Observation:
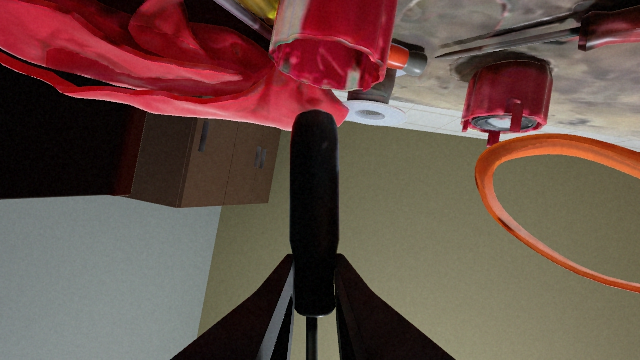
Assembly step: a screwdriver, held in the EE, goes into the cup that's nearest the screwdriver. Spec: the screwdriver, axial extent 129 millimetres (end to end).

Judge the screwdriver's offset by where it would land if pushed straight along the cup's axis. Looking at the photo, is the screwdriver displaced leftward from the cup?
Yes
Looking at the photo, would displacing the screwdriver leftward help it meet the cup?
No
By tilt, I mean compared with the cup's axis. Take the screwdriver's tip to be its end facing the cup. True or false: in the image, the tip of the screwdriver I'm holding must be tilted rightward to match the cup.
True
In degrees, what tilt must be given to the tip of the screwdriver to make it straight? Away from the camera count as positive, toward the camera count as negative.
-6°
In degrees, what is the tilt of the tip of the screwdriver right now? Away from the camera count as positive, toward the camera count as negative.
+6°
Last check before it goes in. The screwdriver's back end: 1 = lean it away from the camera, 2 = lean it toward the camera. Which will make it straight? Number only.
1
